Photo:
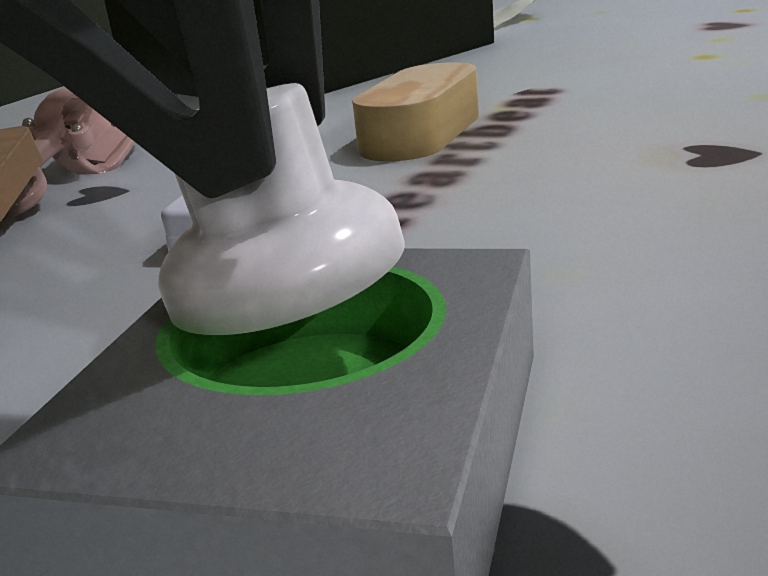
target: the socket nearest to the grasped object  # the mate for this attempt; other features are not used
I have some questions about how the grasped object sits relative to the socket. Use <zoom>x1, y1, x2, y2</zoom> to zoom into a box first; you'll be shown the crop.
<zoom>60, 126, 510, 576</zoom>
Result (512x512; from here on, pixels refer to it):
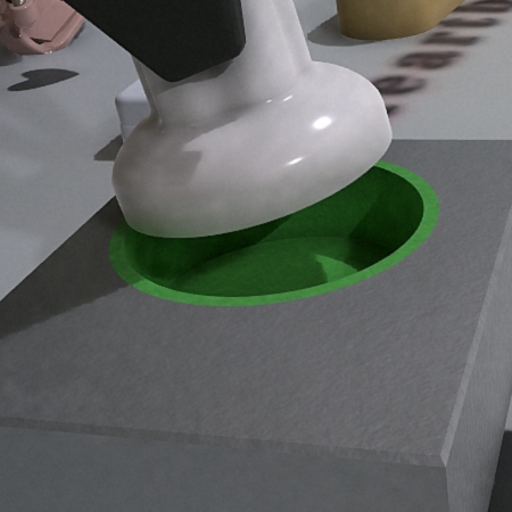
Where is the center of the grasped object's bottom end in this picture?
[259, 170]
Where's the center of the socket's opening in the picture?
[274, 218]
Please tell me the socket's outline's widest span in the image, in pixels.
303 px
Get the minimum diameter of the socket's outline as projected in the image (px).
130 px
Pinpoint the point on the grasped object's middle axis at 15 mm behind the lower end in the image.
[232, 94]
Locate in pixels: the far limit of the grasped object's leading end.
[253, 128]
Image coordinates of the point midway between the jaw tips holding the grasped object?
[241, 37]
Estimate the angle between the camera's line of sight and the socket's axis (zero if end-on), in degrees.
64°
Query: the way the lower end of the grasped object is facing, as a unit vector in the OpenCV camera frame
[0.26, 0.89, 0.38]
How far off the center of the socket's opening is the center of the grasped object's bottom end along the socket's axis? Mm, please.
4.9 mm
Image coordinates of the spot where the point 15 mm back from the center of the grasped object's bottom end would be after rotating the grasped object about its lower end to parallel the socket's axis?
[246, 92]
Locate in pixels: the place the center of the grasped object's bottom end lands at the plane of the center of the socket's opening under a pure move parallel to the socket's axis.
[263, 195]
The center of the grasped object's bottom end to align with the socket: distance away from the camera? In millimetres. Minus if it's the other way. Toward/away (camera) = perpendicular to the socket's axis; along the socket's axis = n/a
-10.6
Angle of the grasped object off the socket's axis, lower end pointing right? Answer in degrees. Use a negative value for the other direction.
+9
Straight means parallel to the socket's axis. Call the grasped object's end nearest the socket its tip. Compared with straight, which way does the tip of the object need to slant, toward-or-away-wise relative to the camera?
Away from the camera
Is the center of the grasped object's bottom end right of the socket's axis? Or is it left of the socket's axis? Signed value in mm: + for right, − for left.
-1.4
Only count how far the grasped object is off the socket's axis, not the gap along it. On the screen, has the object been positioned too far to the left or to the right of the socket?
It has been positioned too far to the left.
